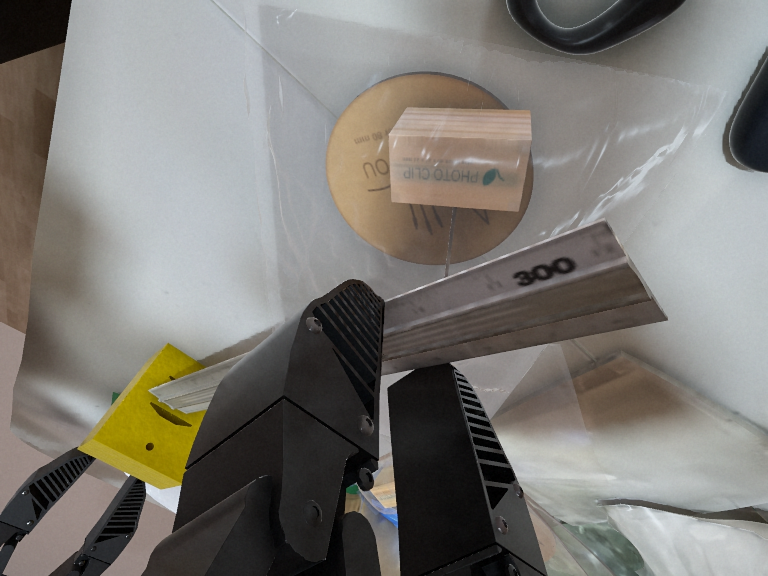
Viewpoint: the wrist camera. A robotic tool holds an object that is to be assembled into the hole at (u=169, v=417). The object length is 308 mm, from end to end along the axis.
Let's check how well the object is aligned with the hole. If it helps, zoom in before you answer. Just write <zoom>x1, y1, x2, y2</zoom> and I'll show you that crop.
<zoom>100, 320, 220, 440</zoom>
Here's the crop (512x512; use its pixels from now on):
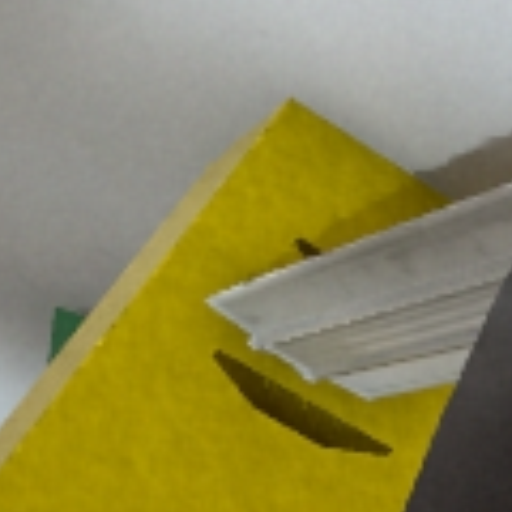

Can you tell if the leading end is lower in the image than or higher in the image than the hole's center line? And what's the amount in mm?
Higher, 9.7 mm

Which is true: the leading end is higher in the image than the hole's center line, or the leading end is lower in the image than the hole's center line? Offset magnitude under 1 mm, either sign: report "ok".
Higher

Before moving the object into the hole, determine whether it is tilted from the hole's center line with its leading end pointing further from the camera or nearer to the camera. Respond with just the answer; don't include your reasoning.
Further

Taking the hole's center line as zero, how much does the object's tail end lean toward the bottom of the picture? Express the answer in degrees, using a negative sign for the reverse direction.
5

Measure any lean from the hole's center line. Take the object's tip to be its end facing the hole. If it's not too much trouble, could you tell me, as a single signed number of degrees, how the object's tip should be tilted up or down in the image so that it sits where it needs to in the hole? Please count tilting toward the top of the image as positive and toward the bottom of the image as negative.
-5°
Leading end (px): (285, 355)
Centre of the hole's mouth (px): (297, 413)
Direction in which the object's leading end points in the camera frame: [-0.68, 0.28, 0.68]
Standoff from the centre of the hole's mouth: 2.1 mm
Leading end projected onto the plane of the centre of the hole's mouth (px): (281, 357)
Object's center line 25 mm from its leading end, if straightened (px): (340, 323)
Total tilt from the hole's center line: 7°
